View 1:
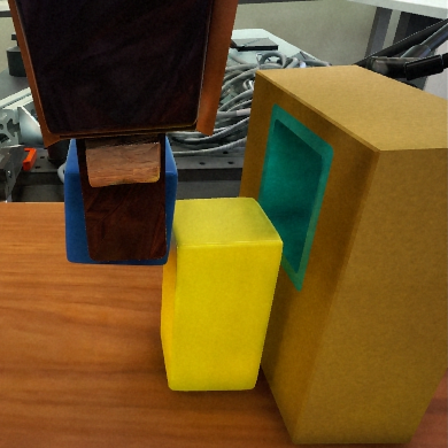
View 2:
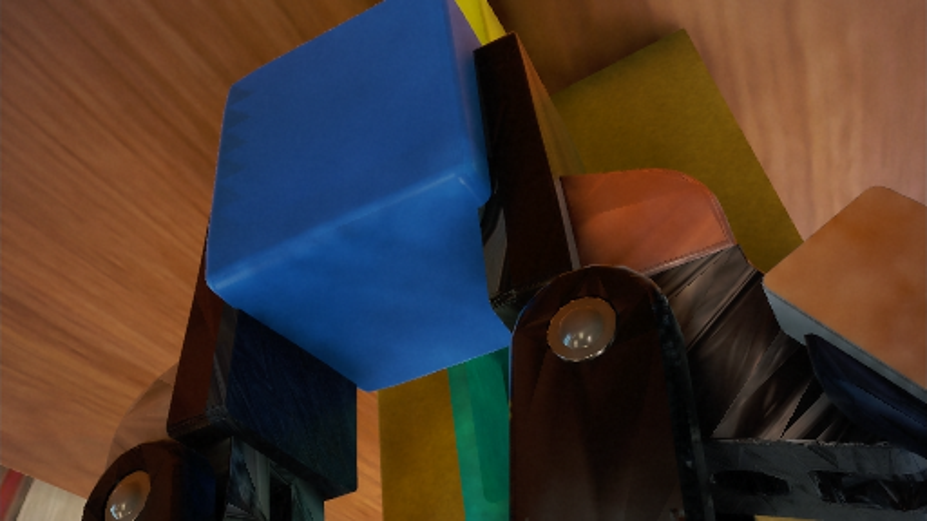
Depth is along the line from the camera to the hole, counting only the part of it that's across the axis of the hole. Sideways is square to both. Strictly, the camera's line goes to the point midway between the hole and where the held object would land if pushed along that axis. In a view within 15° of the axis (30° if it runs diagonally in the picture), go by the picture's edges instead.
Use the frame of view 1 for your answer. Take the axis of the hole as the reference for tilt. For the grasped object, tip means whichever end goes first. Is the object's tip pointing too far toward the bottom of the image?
Yes
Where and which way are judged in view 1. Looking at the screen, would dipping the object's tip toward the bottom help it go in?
No
